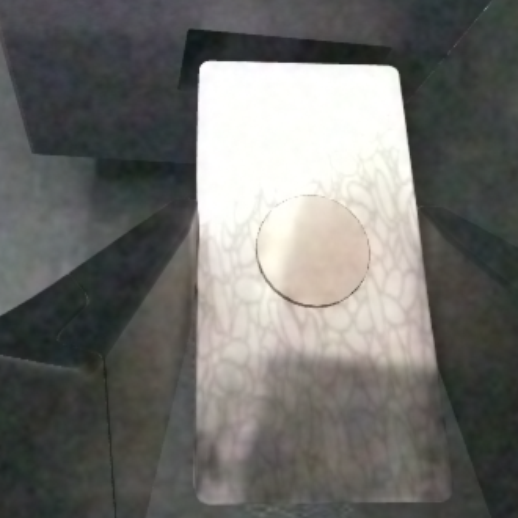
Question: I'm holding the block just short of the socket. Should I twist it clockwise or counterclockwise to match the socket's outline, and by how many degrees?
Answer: Clockwise, 5 degrees.

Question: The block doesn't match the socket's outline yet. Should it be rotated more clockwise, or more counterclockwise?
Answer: It should be rotated more clockwise.

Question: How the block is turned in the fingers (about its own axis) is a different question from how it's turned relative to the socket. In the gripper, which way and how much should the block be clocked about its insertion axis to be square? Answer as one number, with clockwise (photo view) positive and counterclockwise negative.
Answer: -4°

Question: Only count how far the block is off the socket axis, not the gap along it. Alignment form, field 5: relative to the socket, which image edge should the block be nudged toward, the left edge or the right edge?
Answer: Left edge

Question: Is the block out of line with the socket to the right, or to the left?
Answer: right

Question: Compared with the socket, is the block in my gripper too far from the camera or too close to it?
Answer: It's too far from the camera.
